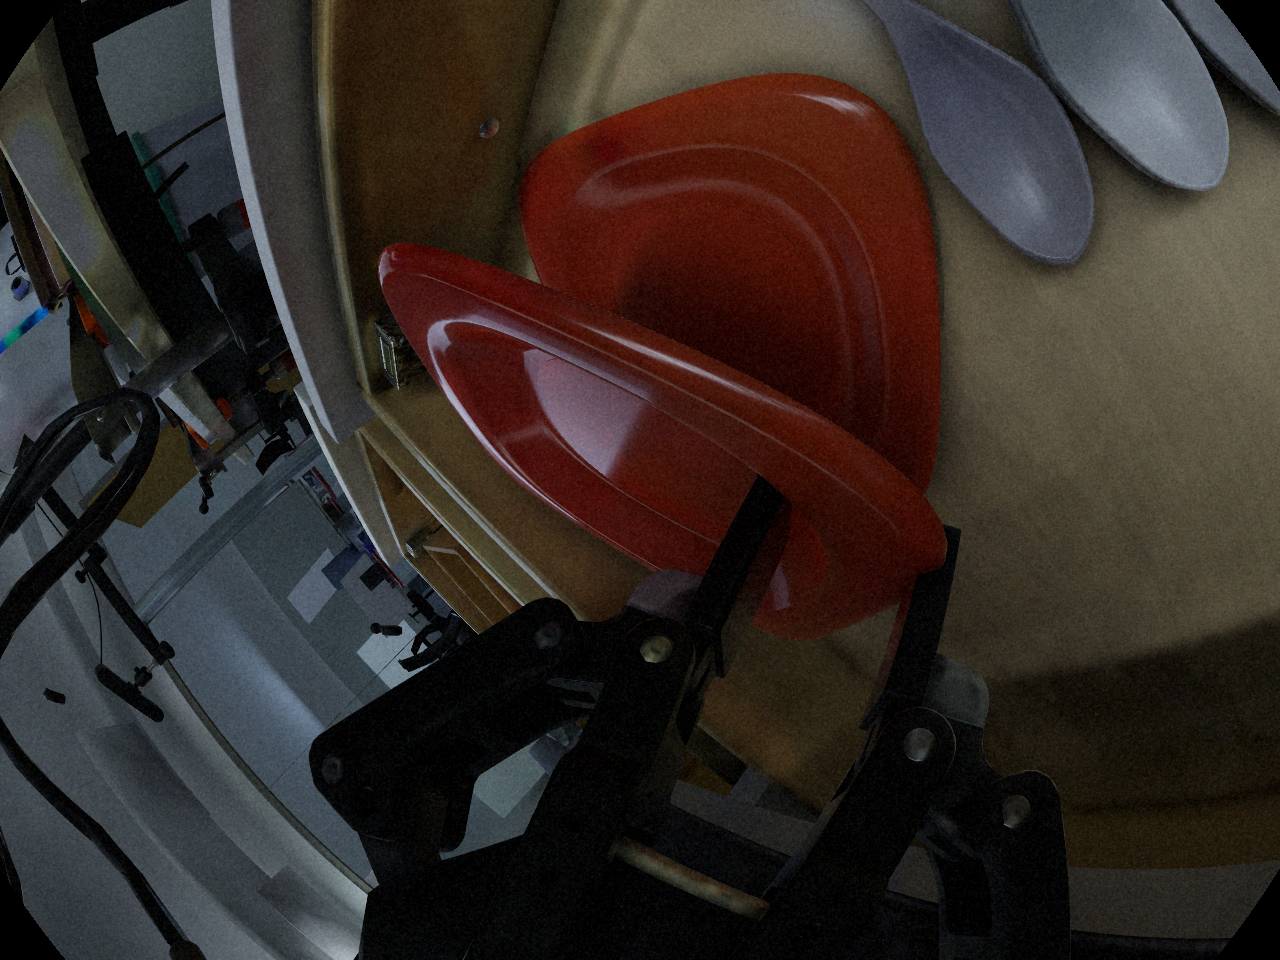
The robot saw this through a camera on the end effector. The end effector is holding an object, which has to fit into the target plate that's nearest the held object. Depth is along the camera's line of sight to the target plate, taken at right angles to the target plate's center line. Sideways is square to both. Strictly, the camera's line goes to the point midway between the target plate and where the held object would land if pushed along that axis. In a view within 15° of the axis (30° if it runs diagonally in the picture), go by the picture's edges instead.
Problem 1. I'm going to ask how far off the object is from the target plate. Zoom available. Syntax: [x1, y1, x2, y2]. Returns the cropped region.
[460, 0, 1180, 720]
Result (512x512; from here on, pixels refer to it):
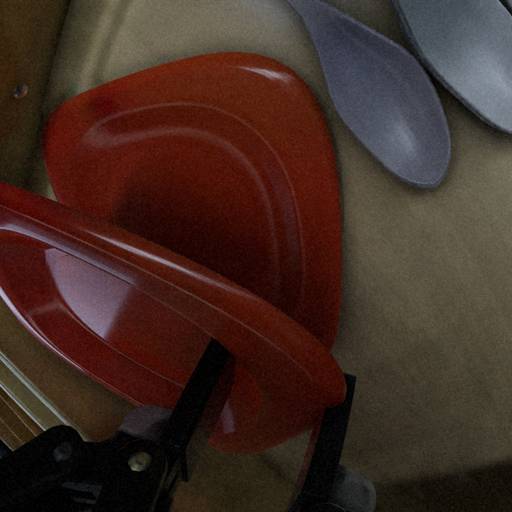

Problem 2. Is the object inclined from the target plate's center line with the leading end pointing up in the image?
yes

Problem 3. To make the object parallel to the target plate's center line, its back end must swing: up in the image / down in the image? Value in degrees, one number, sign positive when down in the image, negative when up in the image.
-10.5

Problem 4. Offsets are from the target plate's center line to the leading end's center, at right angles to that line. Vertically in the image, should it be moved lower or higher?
Higher

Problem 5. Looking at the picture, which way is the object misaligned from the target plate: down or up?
Down

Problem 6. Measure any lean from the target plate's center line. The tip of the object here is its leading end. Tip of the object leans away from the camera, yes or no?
No

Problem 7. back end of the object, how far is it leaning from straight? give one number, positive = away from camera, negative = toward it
+10.7°

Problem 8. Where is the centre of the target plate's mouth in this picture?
(172, 237)

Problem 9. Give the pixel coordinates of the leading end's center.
(134, 324)

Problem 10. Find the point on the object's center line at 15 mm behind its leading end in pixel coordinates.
(114, 353)

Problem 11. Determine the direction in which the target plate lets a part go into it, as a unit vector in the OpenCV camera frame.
[0.61, -0.62, 0.49]

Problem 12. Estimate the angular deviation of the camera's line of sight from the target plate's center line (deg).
44.2 degrees

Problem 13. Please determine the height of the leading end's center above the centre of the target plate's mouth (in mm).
47.4 mm

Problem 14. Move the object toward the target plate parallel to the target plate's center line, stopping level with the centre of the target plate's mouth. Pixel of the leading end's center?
(192, 266)

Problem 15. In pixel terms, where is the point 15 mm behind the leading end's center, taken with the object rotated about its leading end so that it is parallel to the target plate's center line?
(111, 347)
